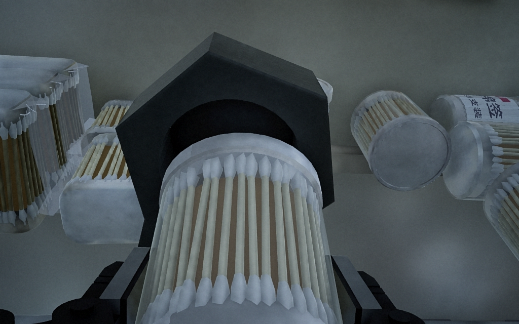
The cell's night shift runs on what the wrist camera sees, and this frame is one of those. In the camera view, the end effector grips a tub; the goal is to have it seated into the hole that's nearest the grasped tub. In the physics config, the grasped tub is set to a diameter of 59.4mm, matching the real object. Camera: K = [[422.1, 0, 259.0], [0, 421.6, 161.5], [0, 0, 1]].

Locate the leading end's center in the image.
(241, 194)
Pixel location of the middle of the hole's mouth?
(231, 167)
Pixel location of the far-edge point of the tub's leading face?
(240, 243)
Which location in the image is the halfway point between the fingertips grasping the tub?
(240, 282)
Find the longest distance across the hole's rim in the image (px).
144
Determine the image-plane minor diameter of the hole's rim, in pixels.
126
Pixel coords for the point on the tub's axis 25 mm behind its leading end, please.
(240, 246)
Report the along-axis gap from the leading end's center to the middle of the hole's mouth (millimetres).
19.7
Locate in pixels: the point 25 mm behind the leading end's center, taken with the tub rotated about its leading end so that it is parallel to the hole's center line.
(241, 233)
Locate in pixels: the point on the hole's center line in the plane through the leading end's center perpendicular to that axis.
(229, 192)
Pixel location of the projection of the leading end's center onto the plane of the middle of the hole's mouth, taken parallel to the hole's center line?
(241, 169)
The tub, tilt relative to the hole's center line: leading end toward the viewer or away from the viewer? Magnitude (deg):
13° toward
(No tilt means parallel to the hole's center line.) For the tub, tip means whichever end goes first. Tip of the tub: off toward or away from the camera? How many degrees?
Toward, 13°
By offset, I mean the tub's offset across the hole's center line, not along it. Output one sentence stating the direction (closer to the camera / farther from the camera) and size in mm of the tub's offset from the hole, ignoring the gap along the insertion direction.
The tub is 0.8 mm farther from the camera.
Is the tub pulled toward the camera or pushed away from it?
pushed
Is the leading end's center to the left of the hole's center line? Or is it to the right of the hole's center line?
Right
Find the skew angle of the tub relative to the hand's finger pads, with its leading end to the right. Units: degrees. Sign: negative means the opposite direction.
-1
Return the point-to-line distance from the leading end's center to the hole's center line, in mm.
4.5
